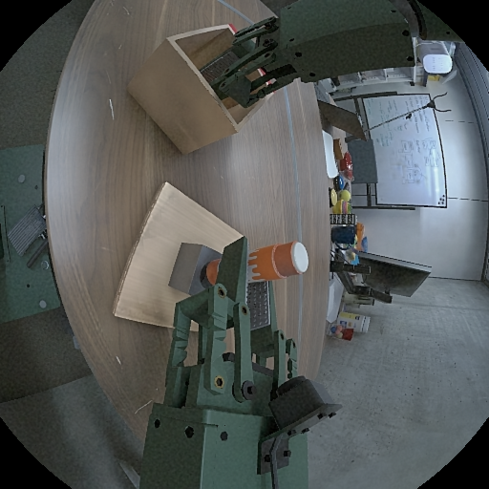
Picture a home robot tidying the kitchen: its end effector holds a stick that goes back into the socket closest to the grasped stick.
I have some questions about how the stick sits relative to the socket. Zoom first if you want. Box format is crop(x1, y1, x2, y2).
crop(150, 210, 290, 350)
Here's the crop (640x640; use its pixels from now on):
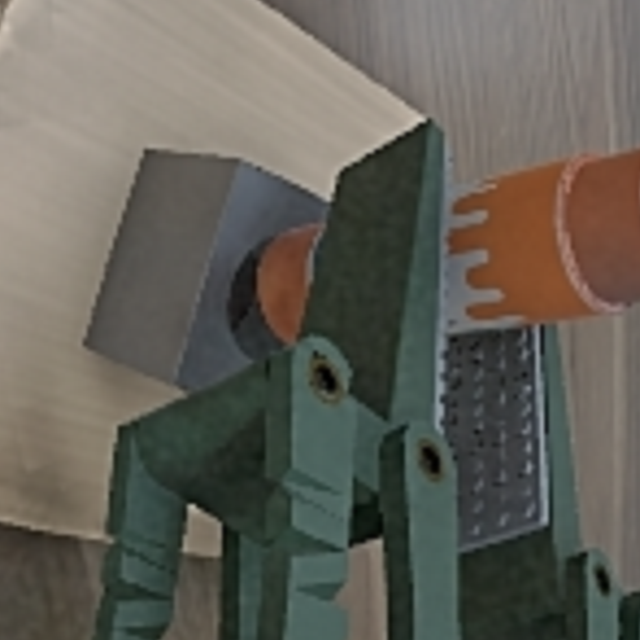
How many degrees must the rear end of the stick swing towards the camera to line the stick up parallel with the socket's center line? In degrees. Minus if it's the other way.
-5
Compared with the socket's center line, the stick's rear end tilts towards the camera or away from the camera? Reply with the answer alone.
towards
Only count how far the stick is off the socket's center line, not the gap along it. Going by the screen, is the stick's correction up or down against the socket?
The correction is down on the screen.
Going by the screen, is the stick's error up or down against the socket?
The error is up on the screen.
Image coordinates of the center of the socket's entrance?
(281, 301)
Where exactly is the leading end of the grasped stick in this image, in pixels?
(305, 289)
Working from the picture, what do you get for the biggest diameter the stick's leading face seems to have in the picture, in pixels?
122 px
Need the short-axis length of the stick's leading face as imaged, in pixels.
91 px
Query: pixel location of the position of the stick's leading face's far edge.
(349, 299)
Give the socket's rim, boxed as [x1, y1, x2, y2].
[228, 233, 329, 367]
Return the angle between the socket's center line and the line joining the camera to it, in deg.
42°
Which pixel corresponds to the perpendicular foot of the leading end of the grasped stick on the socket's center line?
(297, 305)
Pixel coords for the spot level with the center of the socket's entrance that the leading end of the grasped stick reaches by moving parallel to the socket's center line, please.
(288, 285)
